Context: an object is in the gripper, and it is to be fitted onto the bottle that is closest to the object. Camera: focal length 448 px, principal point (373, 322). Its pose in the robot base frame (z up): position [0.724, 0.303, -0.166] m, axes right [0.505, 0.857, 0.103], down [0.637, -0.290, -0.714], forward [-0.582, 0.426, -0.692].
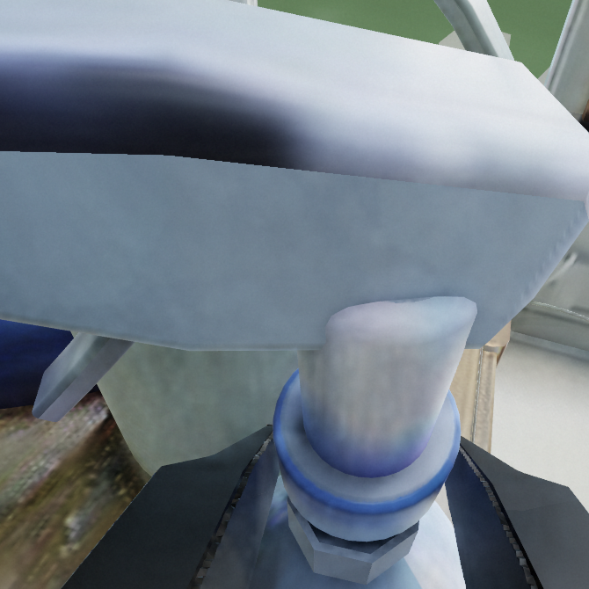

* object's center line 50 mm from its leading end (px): (389, 266)
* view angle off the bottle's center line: 26°

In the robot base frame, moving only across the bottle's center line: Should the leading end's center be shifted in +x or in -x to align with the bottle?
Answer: +x
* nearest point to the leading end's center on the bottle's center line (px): (359, 479)
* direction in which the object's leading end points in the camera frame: [-0.08, 0.64, 0.76]

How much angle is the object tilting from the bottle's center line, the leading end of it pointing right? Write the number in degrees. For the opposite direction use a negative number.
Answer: 1
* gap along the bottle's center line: 4.0 mm
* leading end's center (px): (363, 453)

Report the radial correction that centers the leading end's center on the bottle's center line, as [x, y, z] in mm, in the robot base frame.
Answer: [4.4, -3.3, 0.0]

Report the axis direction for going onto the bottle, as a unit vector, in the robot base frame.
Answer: [0.00, 0.00, -1.00]
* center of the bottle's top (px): (357, 489)

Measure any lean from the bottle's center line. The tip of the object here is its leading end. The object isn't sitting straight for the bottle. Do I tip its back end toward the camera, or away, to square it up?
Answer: Away

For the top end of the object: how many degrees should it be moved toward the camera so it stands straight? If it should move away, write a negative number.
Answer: -6°

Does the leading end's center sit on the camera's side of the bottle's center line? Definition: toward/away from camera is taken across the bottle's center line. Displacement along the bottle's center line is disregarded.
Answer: no

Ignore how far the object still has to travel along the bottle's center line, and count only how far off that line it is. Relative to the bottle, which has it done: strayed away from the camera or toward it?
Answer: away
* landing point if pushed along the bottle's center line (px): (361, 463)
